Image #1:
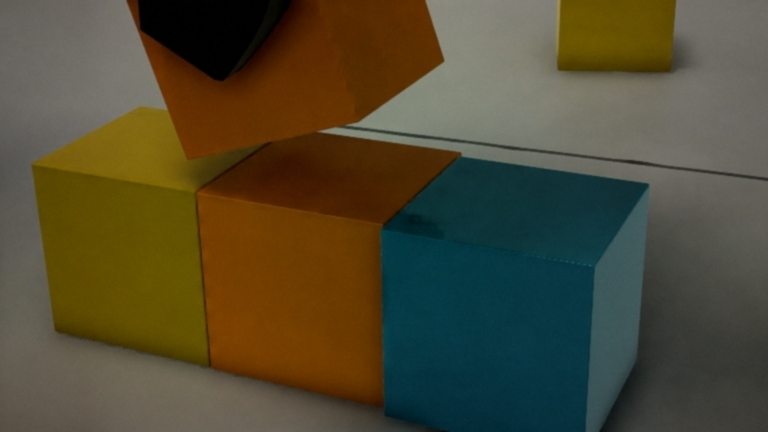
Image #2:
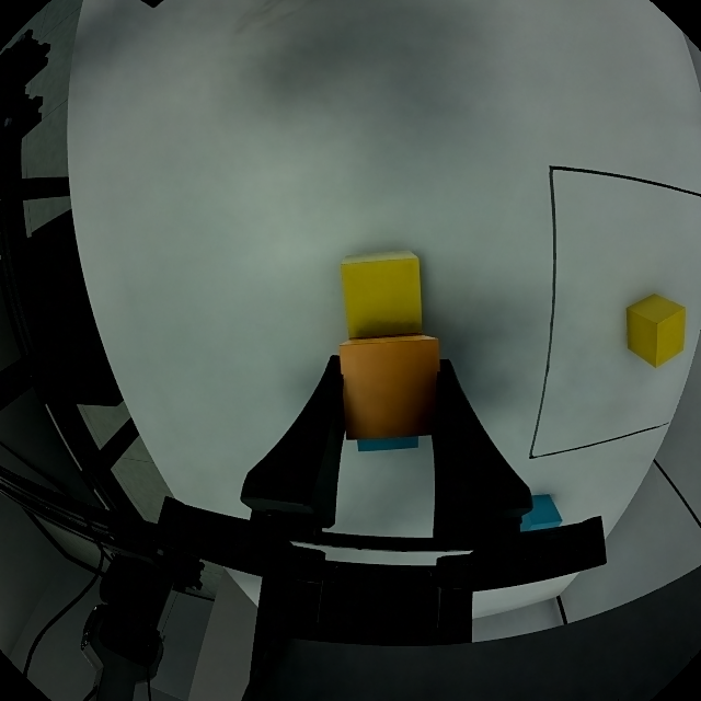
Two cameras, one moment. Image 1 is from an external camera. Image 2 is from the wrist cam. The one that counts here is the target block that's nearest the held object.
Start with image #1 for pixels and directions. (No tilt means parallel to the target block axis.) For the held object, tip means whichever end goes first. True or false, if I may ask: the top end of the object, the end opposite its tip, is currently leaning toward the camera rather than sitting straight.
False
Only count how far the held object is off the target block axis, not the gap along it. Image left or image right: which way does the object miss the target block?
Image left
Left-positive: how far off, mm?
2.4 mm
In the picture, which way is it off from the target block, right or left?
left
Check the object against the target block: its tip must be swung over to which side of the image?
Left
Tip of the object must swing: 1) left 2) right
1
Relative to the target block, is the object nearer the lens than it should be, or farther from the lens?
Farther
